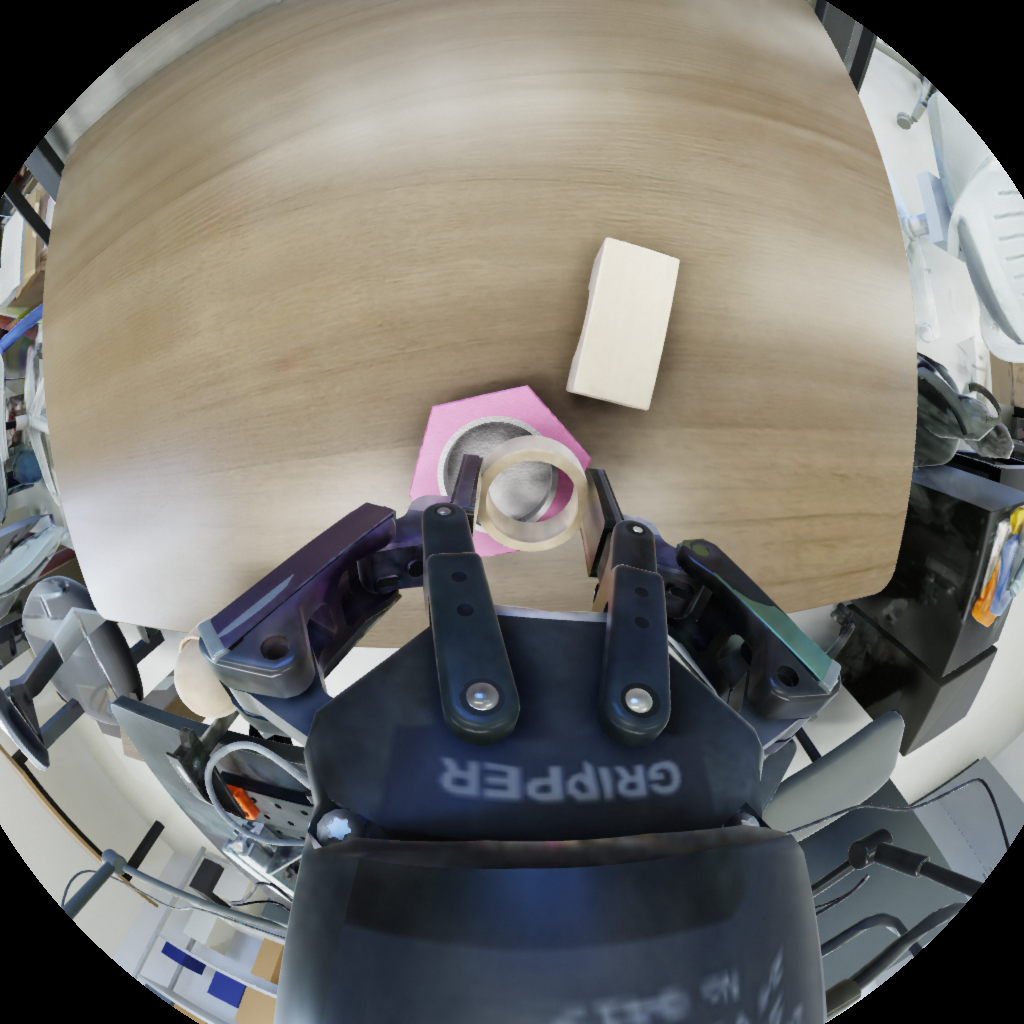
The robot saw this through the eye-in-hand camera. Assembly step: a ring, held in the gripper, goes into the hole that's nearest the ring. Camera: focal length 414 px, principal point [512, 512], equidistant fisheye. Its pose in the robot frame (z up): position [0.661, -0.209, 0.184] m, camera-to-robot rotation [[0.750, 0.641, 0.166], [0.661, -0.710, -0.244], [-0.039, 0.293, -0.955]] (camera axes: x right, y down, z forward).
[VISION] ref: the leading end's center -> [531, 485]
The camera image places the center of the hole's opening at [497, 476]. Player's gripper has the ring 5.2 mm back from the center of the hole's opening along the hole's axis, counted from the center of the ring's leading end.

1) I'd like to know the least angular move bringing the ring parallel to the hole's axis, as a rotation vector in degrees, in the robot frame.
[-9, -9, 0]
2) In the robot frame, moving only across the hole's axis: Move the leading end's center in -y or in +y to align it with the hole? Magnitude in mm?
-y, 7 mm
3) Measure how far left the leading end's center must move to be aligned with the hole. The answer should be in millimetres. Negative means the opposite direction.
13
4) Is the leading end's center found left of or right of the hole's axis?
Right
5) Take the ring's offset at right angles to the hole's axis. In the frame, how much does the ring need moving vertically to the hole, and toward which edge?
2 mm, toward the top edge
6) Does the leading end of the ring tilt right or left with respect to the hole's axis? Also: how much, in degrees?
Left, 1°
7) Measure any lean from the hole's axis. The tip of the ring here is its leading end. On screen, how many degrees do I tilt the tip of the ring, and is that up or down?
12°, down
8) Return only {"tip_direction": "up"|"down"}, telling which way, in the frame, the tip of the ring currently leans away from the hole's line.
{"tip_direction": "up"}
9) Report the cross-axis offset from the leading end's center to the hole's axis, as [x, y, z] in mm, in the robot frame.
[-11.5, -7.2, 0.0]
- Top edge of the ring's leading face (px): [532, 434]
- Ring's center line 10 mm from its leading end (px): [532, 497]
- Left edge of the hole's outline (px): [443, 476]
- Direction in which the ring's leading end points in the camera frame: [0.02, -0.49, 0.87]
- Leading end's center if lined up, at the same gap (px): [496, 479]
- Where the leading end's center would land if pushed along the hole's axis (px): [531, 482]
